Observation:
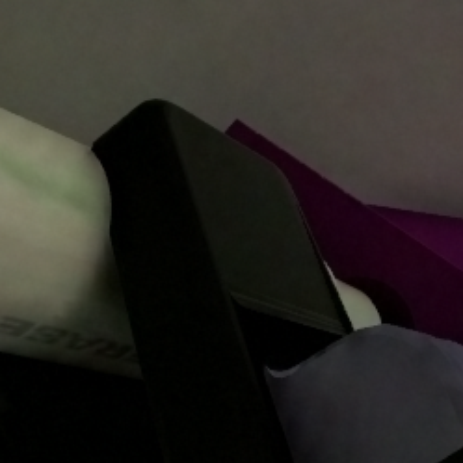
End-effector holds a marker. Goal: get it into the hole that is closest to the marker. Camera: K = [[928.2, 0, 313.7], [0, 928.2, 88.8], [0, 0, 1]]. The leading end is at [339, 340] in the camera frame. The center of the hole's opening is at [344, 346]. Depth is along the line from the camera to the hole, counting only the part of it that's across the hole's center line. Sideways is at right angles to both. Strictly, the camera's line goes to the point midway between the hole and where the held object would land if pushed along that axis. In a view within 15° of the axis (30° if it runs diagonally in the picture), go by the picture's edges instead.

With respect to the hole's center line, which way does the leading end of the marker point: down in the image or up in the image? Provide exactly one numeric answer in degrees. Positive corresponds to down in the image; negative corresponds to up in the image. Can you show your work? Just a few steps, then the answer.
Leading end at [339, 340]
50 mm back along its center line: [31, 241]
If it were straight, that would be at [98, 121]
The difference has a component of 132.7 px down in the image
At about 12.12 px/mm, that's 132.7 / 12.12 = 10.9 mm
Its rear end leans asin(10.9 / 50) = 13° that way, so its leading end points up in the image
=> -13

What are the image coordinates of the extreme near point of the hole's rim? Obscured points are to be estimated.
[395, 393]

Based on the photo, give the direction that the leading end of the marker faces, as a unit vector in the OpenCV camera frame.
[0.53, 0.37, 0.76]

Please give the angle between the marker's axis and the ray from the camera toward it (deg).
32

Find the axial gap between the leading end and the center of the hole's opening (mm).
2.3

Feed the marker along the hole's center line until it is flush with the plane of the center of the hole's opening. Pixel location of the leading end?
[346, 346]

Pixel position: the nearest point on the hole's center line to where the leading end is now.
[336, 339]

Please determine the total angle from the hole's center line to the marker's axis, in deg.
13
